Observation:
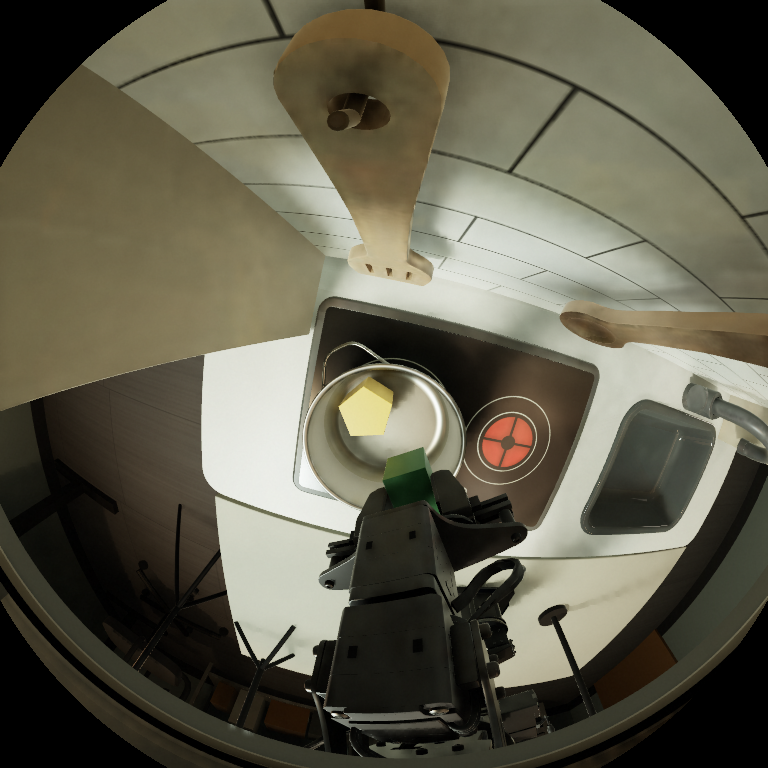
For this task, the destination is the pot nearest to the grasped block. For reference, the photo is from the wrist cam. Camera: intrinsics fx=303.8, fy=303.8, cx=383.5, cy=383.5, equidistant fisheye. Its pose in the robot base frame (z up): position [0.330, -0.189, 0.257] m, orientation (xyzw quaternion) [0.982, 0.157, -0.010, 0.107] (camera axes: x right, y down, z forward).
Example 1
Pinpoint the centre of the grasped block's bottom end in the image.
(414, 476)
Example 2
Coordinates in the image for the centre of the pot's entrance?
(383, 447)
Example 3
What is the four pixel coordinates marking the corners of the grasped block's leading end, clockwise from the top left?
(387, 458), (423, 446), (440, 493), (405, 504)
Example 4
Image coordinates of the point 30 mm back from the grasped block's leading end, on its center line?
(414, 497)
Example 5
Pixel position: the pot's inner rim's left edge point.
(306, 444)
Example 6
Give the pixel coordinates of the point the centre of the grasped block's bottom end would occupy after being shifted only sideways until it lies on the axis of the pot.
(382, 454)
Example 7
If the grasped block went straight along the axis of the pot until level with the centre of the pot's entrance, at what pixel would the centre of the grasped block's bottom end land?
(413, 468)
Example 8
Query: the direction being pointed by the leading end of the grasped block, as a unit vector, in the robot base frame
[0.06, -0.06, -1.00]
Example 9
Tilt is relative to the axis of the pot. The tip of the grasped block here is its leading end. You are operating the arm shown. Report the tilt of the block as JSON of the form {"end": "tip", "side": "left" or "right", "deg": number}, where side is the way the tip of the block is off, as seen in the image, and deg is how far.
{"end": "tip", "side": "right", "deg": 2}
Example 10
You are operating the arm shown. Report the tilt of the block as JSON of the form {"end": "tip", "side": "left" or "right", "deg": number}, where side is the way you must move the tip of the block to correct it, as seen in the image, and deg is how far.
{"end": "tip", "side": "left", "deg": 2}
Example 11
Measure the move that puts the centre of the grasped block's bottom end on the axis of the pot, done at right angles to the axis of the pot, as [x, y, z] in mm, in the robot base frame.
[-26.3, 9.1, 0.0]
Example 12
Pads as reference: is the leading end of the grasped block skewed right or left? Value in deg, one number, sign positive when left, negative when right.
0
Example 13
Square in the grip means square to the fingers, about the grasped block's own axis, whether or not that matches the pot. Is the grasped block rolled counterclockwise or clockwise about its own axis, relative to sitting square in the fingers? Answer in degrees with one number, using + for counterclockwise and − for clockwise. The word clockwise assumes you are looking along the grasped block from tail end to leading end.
0
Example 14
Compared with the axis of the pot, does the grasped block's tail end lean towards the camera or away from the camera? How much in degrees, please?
Towards, 5°
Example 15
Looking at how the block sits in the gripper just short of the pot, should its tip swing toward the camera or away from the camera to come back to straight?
Its tip should swing 5° toward the camera.
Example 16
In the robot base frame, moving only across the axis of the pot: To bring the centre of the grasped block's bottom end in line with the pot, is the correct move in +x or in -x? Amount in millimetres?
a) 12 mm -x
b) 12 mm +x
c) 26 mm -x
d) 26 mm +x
c
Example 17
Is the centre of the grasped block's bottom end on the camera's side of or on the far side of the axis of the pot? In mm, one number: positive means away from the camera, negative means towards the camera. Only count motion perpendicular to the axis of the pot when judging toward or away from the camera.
17
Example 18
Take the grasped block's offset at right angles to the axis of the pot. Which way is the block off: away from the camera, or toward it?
away
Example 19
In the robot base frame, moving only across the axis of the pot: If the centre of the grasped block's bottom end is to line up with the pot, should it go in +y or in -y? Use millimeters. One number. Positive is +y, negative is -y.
9
